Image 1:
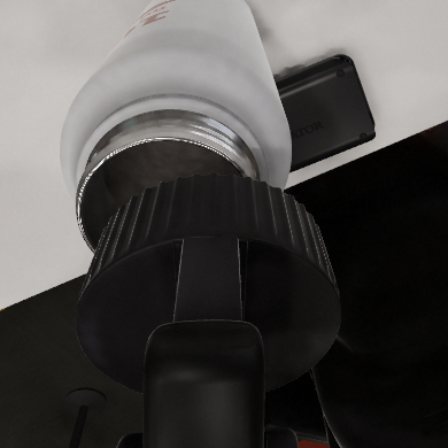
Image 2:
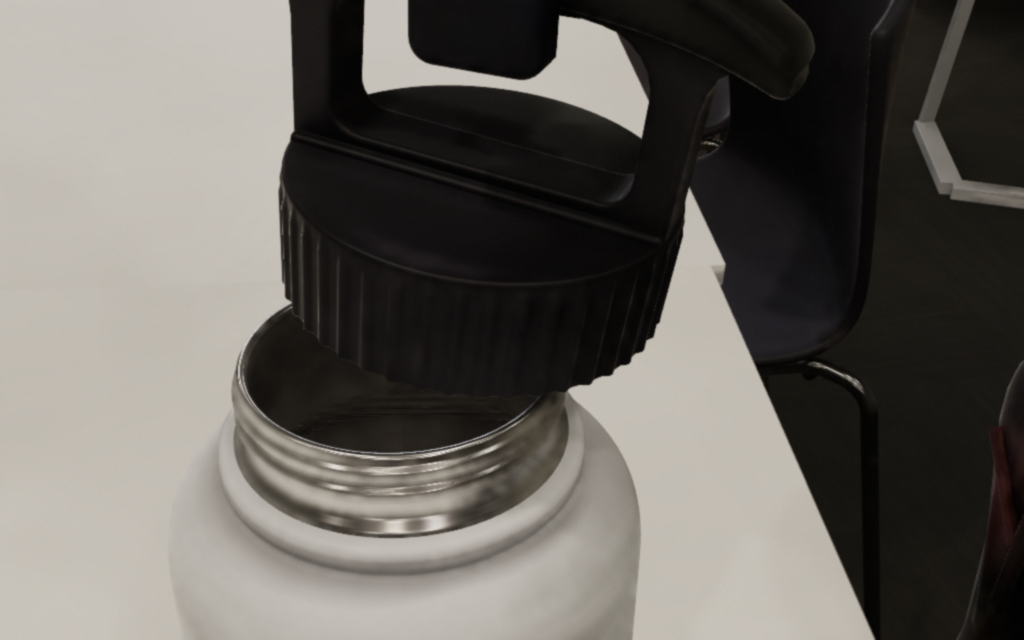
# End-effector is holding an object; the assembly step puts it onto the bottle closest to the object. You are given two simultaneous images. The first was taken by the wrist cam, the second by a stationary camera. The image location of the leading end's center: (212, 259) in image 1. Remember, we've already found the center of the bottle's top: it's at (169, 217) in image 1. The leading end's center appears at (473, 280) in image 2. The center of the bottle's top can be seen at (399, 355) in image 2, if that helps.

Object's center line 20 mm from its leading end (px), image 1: (211, 322)
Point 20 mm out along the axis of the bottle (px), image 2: (394, 257)
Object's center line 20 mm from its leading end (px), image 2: (484, 183)
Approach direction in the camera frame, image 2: [-0.01, 0.84, 0.54]
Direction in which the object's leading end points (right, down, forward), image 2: [-0.11, 0.81, 0.57]
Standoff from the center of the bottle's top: 9.7 mm
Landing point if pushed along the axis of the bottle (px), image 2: (474, 326)
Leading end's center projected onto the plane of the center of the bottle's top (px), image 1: (213, 237)
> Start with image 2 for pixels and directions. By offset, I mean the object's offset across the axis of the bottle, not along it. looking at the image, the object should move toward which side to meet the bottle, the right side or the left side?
the left side
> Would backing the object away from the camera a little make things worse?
Yes
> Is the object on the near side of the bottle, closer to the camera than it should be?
No
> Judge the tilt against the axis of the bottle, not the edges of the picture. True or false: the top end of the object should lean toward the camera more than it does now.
False
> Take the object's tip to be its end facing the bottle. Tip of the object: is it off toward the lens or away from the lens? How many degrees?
Away from the lens, 3°
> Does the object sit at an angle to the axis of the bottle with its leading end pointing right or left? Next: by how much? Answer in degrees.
6° left
